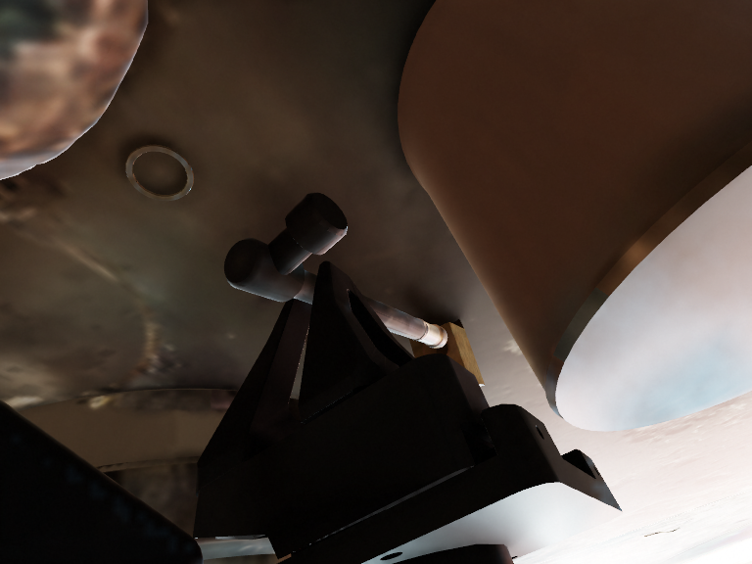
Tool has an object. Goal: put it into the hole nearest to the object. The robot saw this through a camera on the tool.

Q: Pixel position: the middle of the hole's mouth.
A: (436, 348)
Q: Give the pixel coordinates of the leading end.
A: (438, 337)
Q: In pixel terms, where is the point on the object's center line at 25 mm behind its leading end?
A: (420, 331)
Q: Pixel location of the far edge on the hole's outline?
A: (424, 344)
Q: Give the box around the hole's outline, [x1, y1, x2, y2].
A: [424, 335, 448, 361]
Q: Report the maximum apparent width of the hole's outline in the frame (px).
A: 26
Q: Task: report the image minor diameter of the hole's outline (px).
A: 24
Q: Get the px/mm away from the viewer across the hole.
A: 1.5
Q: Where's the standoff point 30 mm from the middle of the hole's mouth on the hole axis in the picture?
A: (415, 342)
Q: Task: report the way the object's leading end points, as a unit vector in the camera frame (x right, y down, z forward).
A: [0.50, 0.26, 0.83]
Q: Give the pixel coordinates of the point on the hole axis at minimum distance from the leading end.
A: (429, 346)
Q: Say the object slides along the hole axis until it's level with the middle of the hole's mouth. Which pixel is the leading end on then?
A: (444, 339)
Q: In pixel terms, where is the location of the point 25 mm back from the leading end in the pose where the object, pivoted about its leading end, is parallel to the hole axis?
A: (420, 331)
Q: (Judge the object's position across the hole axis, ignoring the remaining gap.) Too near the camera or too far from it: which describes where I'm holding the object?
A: Too near the camera.
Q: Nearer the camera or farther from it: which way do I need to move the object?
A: Farther from it.
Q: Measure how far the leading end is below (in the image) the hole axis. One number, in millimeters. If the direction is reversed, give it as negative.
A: -6.7
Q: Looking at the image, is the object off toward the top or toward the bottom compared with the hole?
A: It's off toward the top of the image.
